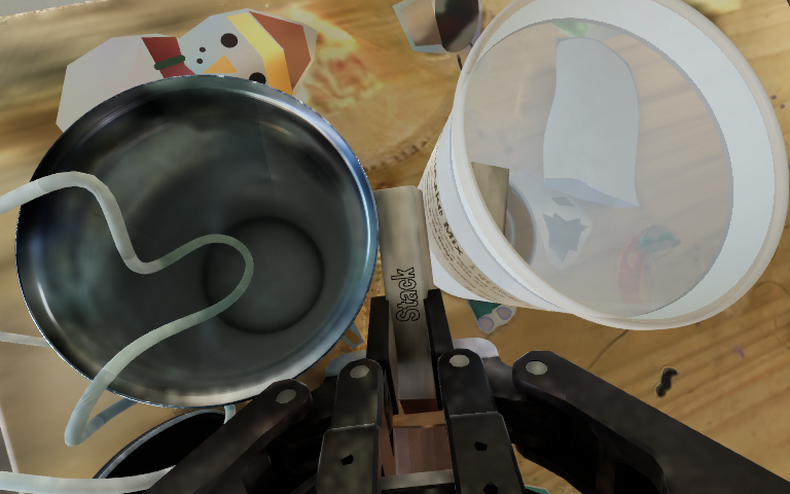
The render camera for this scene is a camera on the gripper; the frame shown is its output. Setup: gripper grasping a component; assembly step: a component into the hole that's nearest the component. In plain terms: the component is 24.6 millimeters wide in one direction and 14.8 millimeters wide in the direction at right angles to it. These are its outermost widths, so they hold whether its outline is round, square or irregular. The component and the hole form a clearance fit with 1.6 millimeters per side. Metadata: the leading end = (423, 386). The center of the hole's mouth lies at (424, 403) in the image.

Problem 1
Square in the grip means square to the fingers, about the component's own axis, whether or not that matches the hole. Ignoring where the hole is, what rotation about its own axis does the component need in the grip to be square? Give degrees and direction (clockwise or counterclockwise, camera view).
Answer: 9° counterclockwise

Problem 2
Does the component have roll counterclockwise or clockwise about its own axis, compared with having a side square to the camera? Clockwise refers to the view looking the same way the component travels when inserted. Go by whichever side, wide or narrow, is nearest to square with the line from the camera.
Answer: clockwise

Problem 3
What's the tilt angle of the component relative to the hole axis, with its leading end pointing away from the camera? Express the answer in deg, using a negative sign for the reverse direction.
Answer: 11

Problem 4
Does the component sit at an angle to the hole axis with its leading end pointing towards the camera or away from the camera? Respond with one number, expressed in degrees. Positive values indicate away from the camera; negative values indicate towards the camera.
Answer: 11

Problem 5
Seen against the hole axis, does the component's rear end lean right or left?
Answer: left

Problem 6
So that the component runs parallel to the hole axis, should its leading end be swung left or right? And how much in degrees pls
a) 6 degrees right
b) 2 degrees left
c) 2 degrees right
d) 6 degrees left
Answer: b

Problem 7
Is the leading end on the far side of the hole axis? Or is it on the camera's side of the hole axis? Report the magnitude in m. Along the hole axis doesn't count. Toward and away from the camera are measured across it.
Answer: far side, 0.0001 m

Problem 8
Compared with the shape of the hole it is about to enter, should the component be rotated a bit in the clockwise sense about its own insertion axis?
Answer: No

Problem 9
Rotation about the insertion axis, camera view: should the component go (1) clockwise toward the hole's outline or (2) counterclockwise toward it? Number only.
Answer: 2

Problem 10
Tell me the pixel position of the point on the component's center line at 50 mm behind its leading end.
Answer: (407, 256)

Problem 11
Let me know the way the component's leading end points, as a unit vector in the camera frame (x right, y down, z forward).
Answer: [0.12, 0.99, 0.03]

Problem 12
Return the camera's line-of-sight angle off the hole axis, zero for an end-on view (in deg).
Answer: 78 degrees

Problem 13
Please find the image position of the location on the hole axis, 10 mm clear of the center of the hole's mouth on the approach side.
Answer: (422, 376)

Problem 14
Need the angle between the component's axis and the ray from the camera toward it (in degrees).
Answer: 69 degrees

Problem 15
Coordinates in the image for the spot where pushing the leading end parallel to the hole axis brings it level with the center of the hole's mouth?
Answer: (424, 403)
